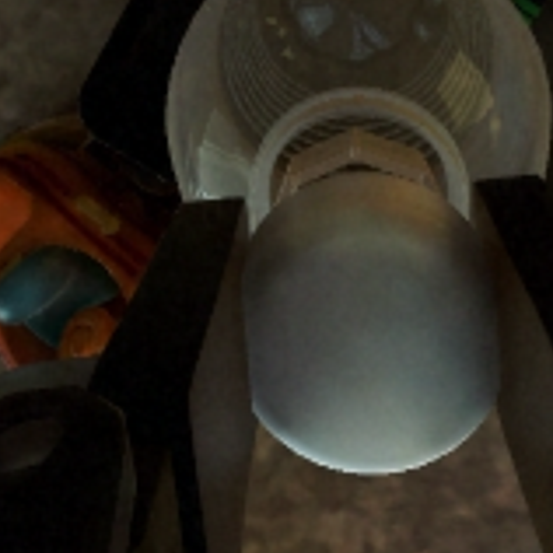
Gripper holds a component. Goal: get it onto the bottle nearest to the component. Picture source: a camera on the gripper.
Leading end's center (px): (364, 295)
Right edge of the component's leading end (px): (494, 292)
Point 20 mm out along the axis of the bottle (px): (363, 334)
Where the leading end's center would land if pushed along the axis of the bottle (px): (363, 266)
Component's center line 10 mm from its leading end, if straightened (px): (367, 347)

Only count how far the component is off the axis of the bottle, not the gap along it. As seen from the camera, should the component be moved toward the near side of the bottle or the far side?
near
